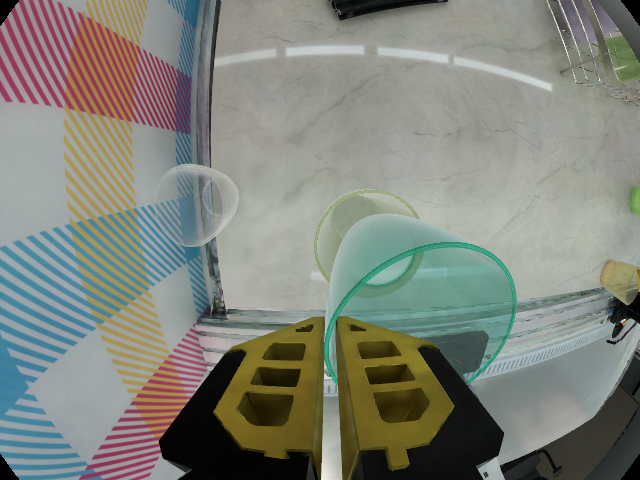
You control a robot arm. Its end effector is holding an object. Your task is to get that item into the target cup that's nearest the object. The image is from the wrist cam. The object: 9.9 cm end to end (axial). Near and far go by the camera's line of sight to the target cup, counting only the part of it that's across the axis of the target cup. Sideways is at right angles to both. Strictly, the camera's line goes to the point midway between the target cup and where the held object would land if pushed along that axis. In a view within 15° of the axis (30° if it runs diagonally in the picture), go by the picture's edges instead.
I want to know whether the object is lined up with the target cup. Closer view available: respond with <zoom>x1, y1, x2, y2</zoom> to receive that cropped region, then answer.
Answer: <zoom>220, 110, 490, 380</zoom>
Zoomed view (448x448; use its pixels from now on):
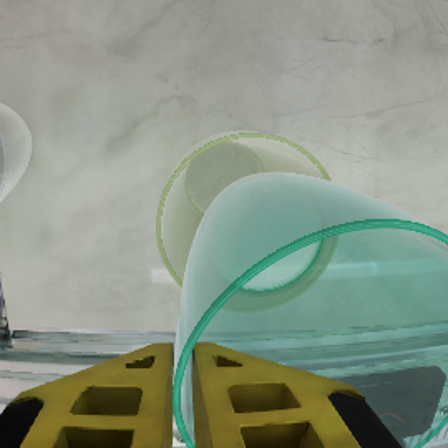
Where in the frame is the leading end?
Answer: [263, 234]
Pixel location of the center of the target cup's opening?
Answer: [251, 228]
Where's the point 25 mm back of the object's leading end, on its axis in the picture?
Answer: [277, 257]
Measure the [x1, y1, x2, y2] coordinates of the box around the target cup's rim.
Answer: [161, 137, 336, 309]
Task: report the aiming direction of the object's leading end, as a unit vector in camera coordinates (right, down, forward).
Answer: [0.01, -0.30, 0.95]
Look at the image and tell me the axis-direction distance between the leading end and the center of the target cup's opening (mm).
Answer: 3 mm
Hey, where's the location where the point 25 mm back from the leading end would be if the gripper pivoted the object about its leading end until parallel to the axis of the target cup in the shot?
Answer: [275, 254]
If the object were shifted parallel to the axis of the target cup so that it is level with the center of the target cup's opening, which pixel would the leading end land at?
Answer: [262, 232]
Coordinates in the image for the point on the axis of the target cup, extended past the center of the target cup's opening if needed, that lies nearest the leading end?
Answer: [252, 230]
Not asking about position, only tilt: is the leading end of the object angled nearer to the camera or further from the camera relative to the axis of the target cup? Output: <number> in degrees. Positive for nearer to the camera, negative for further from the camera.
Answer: 3
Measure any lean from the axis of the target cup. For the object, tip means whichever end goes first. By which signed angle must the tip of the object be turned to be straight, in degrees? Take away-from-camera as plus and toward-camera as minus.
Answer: +3°
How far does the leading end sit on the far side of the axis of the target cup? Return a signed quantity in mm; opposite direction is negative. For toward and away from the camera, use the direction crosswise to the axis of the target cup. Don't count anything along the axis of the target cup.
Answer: 4
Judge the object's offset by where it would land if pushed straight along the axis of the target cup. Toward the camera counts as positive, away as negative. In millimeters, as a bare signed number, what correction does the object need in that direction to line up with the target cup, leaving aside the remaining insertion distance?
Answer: 4
